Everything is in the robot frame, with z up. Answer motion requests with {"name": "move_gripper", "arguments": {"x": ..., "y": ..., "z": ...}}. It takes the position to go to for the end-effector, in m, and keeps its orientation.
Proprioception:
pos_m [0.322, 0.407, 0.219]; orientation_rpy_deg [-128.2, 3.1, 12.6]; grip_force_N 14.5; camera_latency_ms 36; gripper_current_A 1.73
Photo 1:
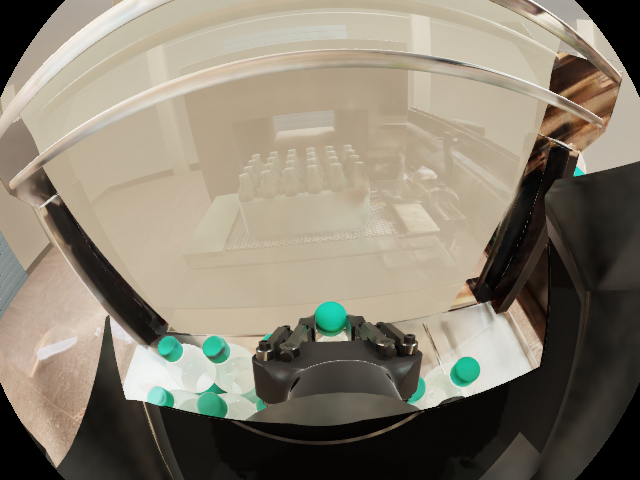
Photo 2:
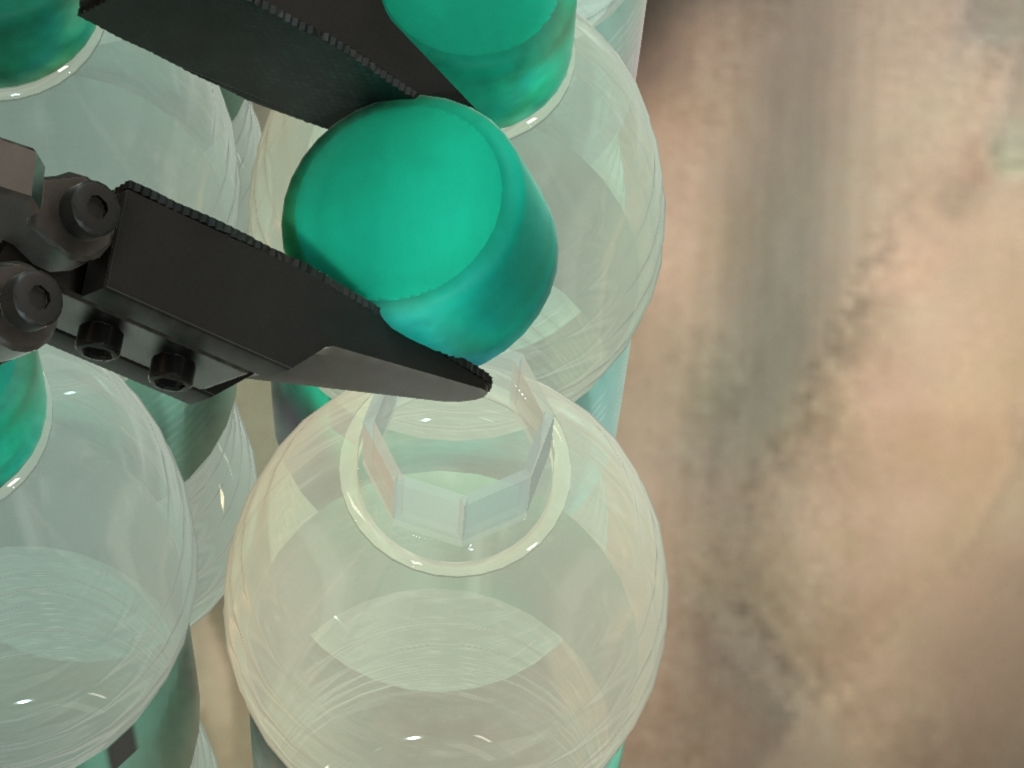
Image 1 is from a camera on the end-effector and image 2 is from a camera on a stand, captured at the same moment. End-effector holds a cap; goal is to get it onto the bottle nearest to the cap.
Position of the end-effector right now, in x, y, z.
[0.322, 0.407, 0.219]
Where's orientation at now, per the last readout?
[-128.2, 3.1, 12.6]
